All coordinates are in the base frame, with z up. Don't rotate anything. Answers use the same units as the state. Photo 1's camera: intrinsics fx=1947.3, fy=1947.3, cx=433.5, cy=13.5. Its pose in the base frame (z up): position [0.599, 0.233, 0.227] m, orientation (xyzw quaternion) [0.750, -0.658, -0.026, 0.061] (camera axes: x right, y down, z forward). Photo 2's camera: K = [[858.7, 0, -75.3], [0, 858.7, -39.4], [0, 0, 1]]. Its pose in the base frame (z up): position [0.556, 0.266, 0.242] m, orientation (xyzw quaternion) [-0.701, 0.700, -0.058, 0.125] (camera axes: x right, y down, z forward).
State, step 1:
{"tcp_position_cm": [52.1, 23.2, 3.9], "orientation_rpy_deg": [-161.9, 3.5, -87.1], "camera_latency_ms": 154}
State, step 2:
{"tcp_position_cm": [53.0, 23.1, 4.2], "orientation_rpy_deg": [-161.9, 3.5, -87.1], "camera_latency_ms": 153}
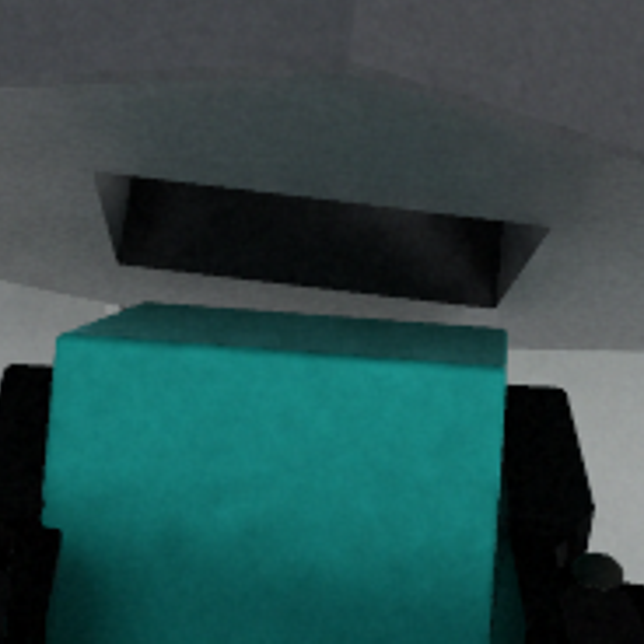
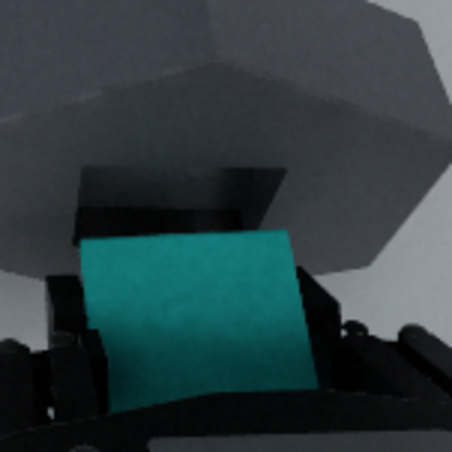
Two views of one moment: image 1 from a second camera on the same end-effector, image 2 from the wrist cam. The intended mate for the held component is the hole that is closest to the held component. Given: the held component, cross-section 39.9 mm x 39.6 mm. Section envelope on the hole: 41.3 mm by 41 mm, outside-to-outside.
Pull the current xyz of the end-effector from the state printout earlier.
[53.0, 23.1, 4.2]
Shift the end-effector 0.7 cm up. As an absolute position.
[53.0, 23.1, 4.9]
